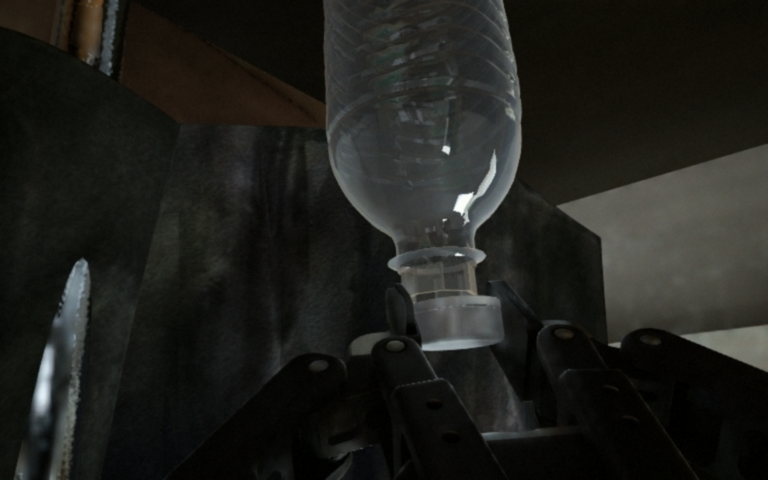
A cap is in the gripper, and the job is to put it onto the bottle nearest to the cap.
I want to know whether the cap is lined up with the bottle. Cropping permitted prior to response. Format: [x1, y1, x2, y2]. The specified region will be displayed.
[350, 220, 510, 380]
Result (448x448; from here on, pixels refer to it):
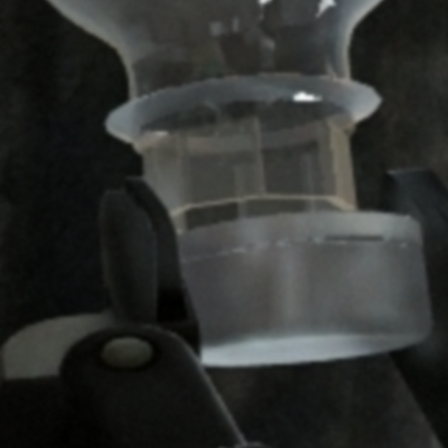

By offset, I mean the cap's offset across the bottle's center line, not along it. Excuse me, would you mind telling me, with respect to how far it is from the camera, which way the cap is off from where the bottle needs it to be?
Too near the camera

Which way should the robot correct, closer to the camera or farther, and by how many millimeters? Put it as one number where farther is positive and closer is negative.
+2.8 mm

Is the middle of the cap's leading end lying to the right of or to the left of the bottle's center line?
Right
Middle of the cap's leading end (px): [286, 238]
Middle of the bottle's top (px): [253, 216]
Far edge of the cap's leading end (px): [287, 259]
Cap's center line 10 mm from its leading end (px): [296, 330]
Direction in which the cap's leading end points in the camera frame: [-0.07, -0.95, 0.31]
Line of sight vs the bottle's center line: 79.1 degrees
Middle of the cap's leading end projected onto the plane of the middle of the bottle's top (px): [283, 209]
